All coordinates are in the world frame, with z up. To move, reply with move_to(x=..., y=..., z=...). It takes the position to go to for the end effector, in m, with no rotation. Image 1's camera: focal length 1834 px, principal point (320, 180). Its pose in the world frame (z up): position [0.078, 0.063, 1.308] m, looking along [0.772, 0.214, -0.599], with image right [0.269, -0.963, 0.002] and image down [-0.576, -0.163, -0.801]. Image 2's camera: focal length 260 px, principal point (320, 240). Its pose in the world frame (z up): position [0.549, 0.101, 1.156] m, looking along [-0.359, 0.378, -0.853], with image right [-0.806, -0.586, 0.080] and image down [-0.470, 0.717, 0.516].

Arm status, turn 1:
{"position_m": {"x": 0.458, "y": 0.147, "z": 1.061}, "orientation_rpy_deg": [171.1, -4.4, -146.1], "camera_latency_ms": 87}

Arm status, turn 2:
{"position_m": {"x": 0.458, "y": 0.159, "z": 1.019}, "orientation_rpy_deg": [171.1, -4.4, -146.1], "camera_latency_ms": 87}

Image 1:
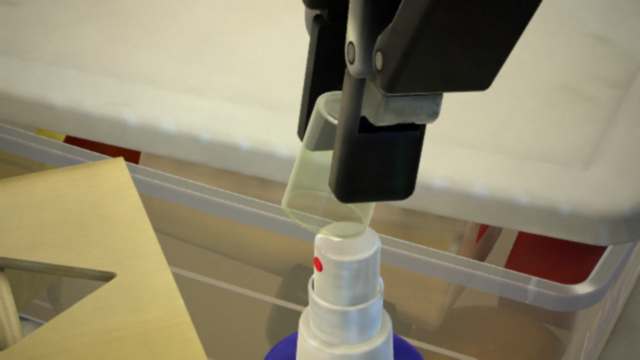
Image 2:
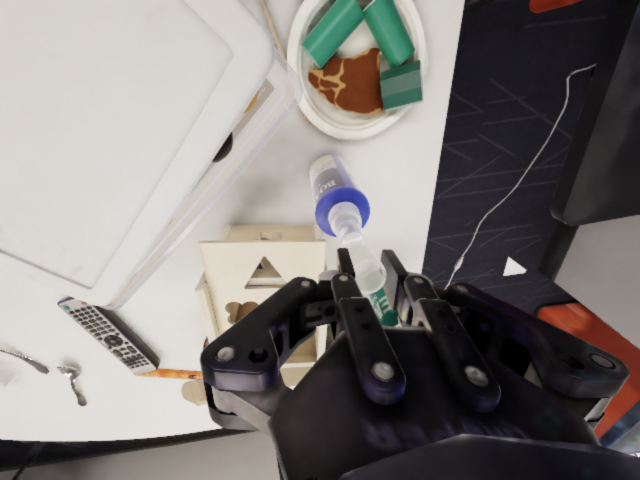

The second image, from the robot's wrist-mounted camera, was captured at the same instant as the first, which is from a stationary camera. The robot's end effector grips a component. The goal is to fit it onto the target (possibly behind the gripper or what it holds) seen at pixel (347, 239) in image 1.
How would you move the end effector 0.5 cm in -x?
move_to(x=0.453, y=0.159, z=1.019)
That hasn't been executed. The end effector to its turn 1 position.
move_to(x=0.458, y=0.147, z=1.061)
